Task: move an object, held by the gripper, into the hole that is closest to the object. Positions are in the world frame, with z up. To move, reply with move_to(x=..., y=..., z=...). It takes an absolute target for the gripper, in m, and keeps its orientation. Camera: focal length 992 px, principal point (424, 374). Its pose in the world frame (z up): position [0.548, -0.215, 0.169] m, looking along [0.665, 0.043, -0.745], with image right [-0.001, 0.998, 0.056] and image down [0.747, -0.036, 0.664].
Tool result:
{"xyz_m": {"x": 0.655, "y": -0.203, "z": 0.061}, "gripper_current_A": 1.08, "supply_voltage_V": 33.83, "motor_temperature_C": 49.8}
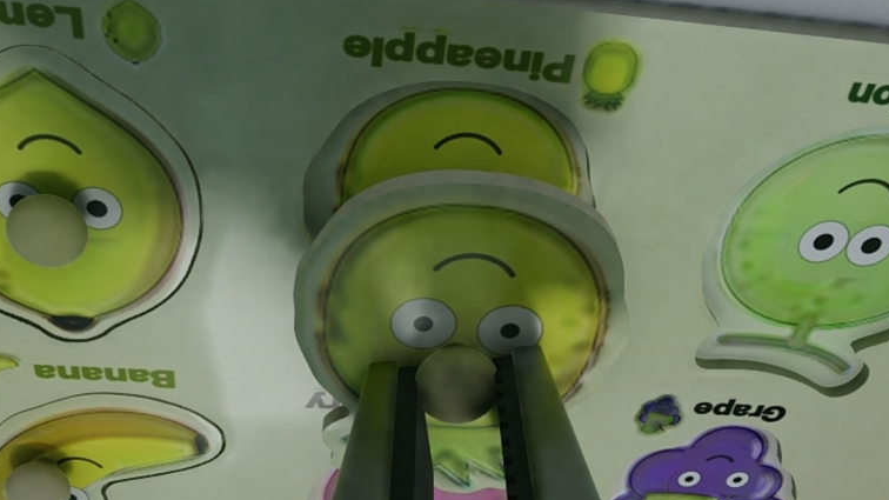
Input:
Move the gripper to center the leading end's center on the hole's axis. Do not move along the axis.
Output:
move_to(x=0.657, y=-0.203, z=0.061)
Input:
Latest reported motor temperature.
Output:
49.8 C
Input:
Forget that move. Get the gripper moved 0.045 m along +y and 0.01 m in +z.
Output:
move_to(x=0.655, y=-0.158, z=0.071)
